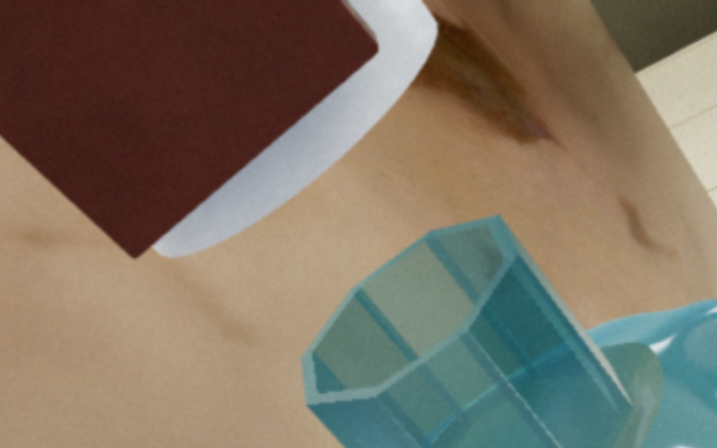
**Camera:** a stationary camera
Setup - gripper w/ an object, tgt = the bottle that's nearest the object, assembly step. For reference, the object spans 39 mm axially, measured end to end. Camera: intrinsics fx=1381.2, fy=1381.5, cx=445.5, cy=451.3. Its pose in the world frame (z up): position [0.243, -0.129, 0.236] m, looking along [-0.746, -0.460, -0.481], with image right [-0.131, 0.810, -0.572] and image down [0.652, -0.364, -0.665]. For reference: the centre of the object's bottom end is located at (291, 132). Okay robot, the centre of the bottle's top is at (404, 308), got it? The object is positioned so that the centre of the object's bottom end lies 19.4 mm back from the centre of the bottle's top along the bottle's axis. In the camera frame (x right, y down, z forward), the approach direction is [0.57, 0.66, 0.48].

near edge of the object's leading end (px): (325, 171)
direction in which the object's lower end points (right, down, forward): [0.58, 0.66, 0.47]
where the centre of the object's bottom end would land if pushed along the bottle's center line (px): (422, 294)
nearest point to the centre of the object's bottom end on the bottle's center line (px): (272, 147)

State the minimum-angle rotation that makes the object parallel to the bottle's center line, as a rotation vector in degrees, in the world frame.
[-1, 0, 0]

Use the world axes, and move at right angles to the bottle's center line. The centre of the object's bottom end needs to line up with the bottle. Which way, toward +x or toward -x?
+x

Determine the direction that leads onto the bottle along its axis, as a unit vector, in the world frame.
[0.00, 0.00, -1.00]
